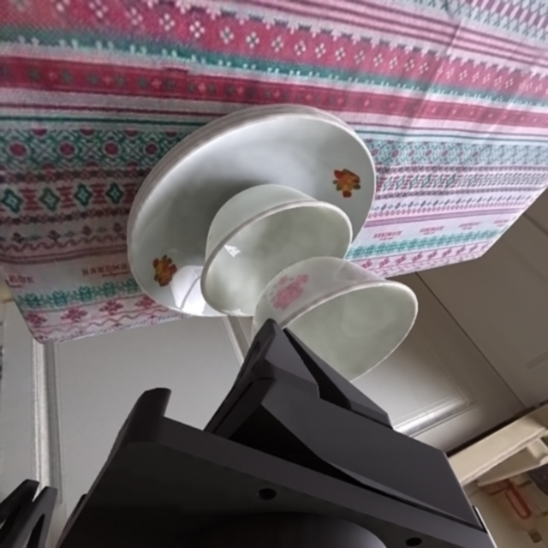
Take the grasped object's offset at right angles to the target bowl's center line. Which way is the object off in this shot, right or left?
It's off to the right.

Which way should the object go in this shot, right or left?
It should go left.

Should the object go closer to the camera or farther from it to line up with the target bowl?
Closer

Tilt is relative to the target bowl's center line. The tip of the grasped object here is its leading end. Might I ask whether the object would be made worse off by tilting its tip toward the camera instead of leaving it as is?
No

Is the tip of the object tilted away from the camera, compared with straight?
Yes
